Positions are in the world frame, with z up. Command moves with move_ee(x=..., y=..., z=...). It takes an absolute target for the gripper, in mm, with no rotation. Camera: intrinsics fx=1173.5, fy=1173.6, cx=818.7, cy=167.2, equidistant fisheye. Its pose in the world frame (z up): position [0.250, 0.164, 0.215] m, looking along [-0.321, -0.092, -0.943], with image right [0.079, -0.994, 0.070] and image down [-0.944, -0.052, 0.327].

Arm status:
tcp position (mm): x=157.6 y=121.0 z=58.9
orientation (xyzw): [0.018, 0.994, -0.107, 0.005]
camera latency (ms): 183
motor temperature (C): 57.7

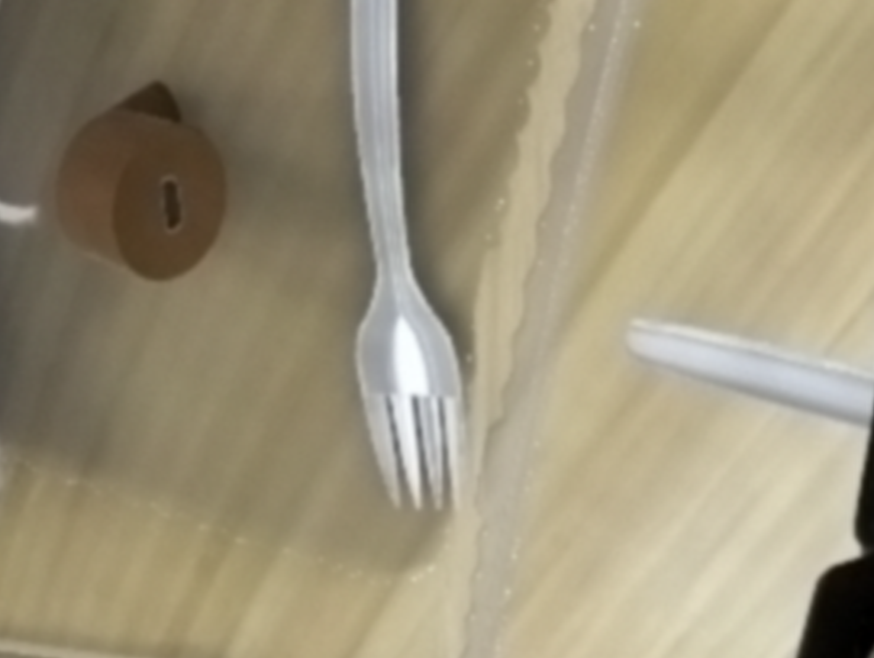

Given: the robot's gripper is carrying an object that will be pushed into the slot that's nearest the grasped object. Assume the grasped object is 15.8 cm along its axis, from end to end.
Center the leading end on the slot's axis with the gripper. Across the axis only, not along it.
move_ee(x=158.5, y=121.9, z=61.0)
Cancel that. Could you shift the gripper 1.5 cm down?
move_ee(x=157.6, y=121.0, z=43.9)
